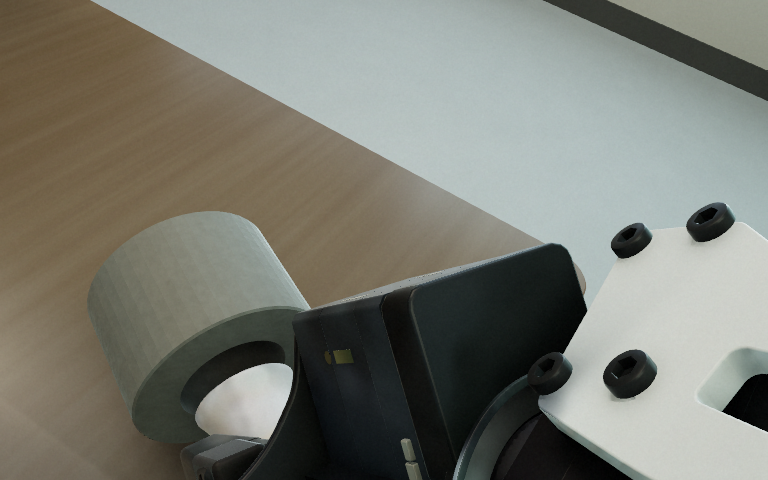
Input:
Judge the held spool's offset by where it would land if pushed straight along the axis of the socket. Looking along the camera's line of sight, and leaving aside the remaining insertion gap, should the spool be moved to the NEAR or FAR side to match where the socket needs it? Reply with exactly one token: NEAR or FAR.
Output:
FAR
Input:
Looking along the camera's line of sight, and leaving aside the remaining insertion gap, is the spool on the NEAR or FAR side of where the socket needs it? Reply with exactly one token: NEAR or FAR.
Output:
NEAR
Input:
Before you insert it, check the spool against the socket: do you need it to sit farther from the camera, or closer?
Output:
Farther
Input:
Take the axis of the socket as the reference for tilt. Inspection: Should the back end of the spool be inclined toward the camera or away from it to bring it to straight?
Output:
The back end should be inclined 3° toward the camera.
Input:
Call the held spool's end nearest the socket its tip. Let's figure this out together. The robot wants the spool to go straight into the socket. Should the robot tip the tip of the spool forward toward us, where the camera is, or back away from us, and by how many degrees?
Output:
Back away from us, 3 degrees.
